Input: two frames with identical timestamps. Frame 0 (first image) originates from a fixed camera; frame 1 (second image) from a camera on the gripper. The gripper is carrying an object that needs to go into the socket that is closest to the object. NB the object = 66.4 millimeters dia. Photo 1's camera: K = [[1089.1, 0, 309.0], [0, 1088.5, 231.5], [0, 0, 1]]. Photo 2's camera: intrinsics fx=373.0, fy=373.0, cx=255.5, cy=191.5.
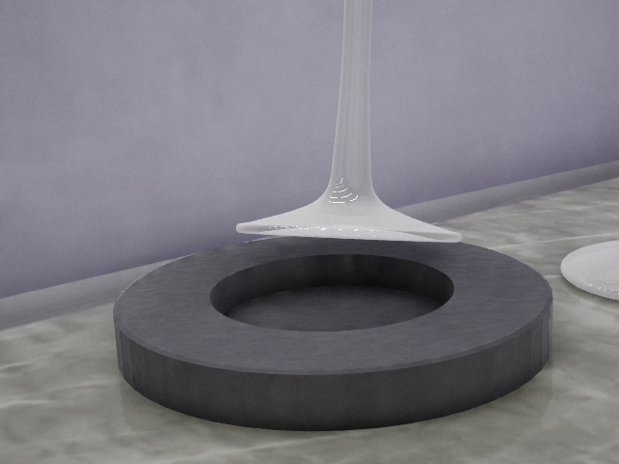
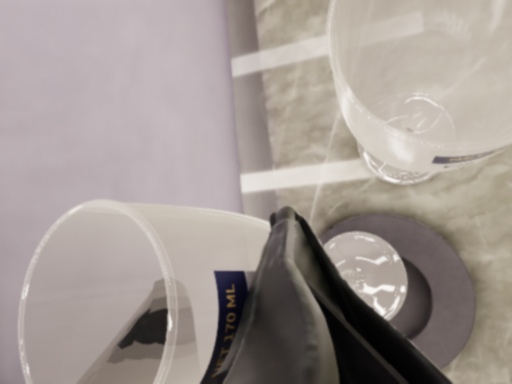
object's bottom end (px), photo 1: [348, 237]
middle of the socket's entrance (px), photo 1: [331, 288]
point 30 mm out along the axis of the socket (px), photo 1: [327, 183]
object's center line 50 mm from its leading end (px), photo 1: [356, 68]
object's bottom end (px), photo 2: [357, 278]
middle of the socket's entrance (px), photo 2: [380, 298]
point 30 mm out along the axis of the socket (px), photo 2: [380, 313]
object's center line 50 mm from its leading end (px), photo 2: [336, 281]
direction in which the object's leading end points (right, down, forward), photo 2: [0.49, 0.17, 0.86]
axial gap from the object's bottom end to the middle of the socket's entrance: 9 mm
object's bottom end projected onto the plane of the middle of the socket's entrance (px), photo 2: [358, 275]
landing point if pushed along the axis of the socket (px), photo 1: [349, 265]
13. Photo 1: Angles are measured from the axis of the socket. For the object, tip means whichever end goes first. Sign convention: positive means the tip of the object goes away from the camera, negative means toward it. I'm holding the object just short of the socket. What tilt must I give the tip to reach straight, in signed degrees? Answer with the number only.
15
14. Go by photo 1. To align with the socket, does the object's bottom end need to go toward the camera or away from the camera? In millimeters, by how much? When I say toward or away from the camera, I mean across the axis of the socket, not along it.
toward, 21 mm
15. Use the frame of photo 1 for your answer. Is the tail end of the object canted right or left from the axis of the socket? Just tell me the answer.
right
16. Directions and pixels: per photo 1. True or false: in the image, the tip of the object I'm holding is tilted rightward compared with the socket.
False
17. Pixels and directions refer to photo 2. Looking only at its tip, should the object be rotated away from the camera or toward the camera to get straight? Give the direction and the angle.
Toward the camera, 10°
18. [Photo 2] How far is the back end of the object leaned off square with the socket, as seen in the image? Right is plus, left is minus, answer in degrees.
-12°
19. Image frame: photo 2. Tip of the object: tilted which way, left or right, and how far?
12° to the right
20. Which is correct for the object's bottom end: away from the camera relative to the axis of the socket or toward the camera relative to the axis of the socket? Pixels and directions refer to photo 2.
toward
